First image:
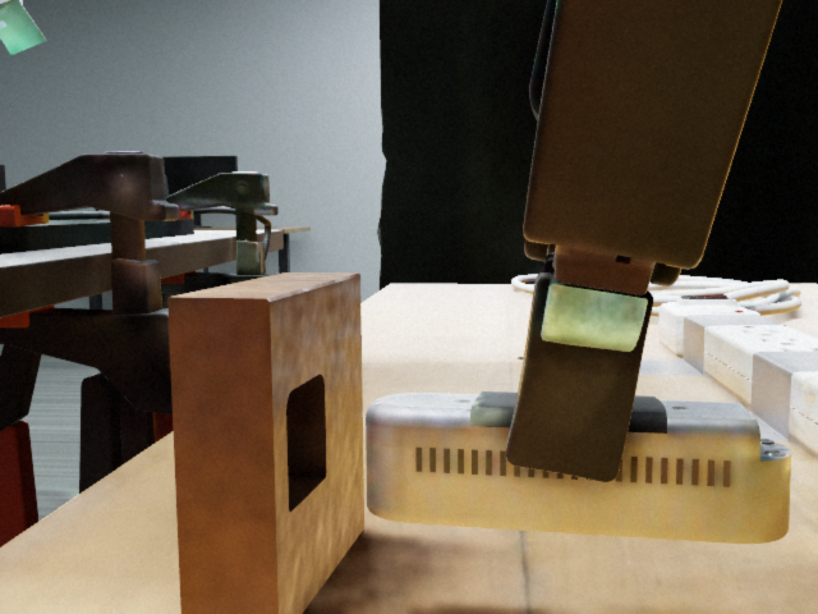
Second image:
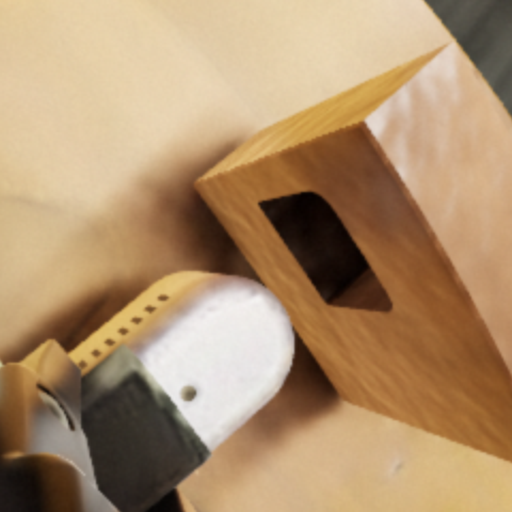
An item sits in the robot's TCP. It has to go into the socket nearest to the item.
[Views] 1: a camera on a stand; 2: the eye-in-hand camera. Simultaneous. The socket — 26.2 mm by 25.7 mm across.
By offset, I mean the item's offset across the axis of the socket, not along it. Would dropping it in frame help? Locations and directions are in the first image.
No

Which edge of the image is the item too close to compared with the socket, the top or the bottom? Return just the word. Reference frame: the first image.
bottom

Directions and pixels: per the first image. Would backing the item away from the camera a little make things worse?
No

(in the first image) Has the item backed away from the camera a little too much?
No

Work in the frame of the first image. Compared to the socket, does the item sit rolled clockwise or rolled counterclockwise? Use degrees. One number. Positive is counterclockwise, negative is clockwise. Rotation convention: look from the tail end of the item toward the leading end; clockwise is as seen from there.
-2
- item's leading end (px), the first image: [367, 453]
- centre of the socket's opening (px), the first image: [307, 438]
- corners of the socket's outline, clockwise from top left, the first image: [285, 394], [324, 370], [326, 476], [289, 514]
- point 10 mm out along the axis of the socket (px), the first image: [350, 440]
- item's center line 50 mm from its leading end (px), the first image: [599, 463]
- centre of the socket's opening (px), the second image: [324, 254]
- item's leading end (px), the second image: [257, 297]
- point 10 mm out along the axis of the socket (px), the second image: [284, 289]
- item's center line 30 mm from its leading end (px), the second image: [127, 410]
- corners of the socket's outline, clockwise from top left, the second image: [255, 202], [319, 188], [400, 314], [326, 305]
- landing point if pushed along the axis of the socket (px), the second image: [314, 247]
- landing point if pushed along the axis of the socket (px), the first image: [305, 449]
